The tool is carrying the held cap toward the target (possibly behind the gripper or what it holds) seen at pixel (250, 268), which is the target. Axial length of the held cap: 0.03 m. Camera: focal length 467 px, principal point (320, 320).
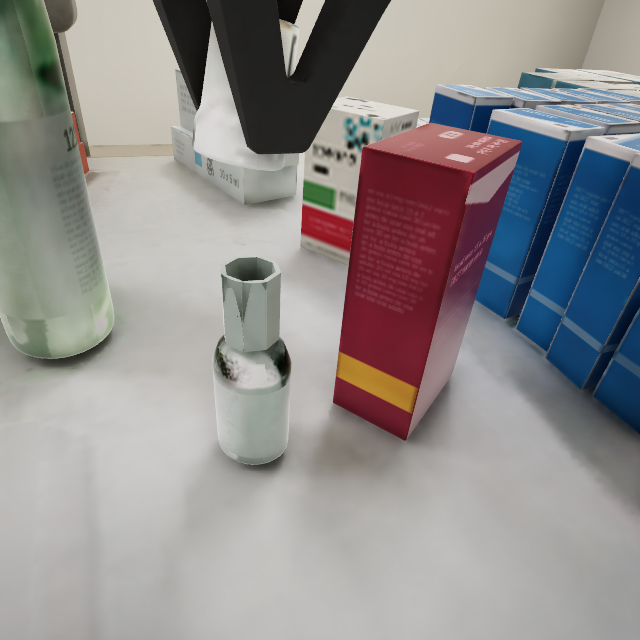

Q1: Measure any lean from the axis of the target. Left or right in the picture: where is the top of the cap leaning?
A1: Right
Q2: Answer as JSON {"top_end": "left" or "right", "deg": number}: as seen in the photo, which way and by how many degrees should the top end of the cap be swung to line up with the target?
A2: {"top_end": "left", "deg": 9.4}
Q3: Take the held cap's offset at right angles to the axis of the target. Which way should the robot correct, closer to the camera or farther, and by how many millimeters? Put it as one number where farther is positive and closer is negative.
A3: +1 mm
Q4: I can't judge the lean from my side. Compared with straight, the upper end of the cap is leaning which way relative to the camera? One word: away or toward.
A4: away
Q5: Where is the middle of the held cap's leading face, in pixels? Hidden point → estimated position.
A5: (238, 158)
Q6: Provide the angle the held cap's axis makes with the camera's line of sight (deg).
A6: 79.4 degrees
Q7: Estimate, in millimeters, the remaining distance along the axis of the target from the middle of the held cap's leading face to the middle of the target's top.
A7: 31 mm
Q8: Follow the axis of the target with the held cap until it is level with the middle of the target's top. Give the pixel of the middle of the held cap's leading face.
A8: (241, 270)
